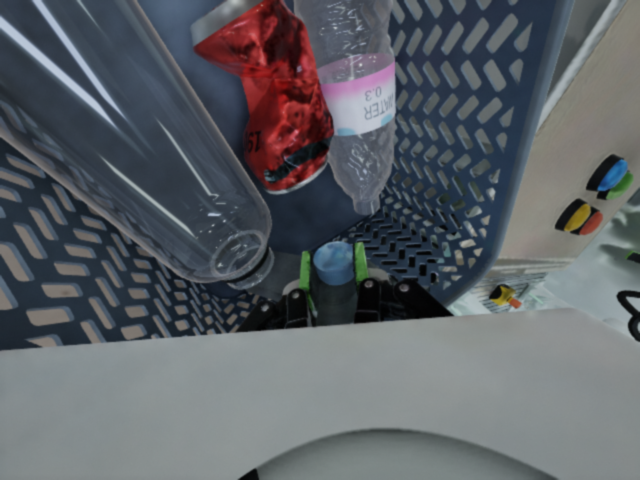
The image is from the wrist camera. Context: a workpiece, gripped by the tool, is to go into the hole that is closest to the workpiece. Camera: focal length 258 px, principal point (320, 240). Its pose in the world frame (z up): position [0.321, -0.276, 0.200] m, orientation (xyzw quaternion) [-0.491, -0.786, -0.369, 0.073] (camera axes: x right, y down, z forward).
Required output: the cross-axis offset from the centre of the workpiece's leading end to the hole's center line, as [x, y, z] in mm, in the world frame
[4.6, -3.9, 3.3]

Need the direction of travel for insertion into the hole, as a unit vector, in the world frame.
[0.64, 0.77, 0.00]

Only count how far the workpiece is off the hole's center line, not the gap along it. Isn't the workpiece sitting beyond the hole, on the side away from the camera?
Yes

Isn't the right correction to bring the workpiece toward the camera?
Yes
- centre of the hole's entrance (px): (335, 284)
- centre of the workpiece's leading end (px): (338, 270)
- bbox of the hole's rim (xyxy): [313, 266, 358, 304]
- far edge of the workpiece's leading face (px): (334, 257)
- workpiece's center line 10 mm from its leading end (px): (335, 261)
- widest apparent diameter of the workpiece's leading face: 39 px
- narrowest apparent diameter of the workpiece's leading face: 29 px
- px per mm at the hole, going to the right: 1.3
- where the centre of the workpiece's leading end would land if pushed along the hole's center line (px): (339, 277)
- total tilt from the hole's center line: 1 degree
